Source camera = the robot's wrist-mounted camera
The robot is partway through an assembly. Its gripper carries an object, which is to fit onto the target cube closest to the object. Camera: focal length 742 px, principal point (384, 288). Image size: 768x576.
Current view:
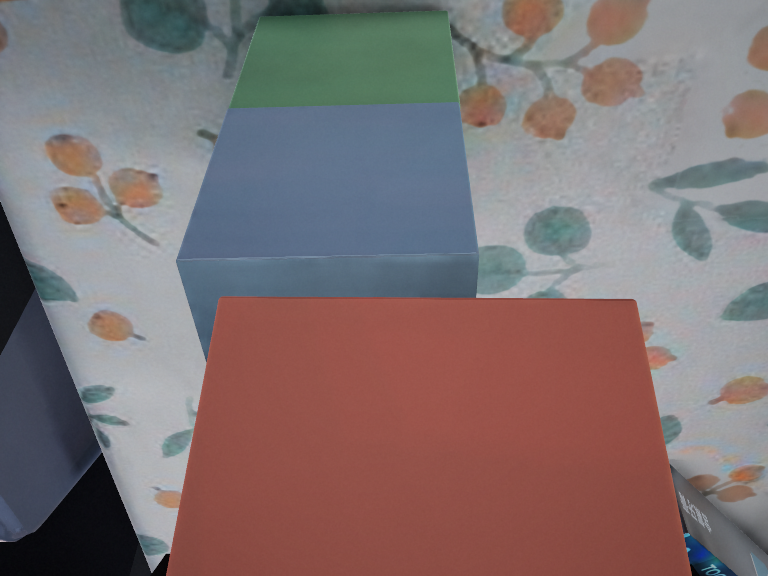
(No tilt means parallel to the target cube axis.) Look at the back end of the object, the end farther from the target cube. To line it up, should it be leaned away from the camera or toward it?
Toward it
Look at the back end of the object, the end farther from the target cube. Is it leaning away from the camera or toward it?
Away
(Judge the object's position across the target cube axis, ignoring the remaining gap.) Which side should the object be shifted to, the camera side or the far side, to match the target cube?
The far side, 26.0 mm.
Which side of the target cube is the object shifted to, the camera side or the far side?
The camera side, 26.0 mm.
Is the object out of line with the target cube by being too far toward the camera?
Yes
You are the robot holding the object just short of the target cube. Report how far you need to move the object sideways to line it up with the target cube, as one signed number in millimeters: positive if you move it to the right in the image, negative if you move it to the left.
-19.8 mm
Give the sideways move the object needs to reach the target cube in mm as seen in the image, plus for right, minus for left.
-19.8 mm
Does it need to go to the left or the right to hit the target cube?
left
